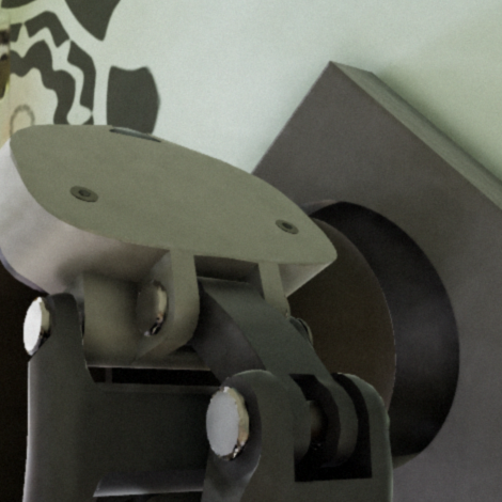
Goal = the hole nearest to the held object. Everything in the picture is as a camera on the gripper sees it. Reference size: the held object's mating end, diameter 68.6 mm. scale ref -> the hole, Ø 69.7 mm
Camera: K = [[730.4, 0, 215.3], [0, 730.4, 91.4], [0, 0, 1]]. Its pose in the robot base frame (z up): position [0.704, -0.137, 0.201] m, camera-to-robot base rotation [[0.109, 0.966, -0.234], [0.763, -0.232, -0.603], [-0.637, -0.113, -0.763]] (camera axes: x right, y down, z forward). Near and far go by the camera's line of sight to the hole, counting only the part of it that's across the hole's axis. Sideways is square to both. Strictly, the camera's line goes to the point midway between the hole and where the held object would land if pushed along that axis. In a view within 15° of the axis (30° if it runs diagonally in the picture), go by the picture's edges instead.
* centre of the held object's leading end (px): (300, 338)
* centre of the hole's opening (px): (330, 332)
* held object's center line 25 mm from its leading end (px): (228, 345)
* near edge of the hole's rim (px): (450, 301)
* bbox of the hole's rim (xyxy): [228, 200, 459, 475]
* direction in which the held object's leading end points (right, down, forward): [0.77, 0.13, 0.62]
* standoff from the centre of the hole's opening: 0.006 m
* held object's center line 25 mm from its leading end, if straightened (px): (243, 353)
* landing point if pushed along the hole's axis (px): (312, 334)
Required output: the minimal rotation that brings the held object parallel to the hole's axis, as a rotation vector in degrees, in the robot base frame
[-11, 4, 0]
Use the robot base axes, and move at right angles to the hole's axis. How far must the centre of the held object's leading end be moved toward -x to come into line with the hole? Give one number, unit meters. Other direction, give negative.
0.000
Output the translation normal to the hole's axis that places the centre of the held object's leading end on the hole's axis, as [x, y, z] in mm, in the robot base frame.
[-0.5, 5.8, 0.0]
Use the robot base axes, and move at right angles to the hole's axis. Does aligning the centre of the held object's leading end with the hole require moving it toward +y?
yes
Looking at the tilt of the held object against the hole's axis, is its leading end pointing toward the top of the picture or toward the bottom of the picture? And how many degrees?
6 degrees down
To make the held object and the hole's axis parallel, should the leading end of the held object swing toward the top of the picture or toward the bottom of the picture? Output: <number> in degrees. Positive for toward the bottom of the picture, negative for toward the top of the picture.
-6
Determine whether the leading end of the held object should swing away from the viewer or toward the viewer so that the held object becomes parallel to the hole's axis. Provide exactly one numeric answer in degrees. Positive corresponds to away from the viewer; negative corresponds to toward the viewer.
+10
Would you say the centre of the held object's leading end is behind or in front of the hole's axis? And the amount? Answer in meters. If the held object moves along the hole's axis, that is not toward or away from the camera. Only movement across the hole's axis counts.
0.006 m behind
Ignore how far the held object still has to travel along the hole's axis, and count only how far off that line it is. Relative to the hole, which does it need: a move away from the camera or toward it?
toward
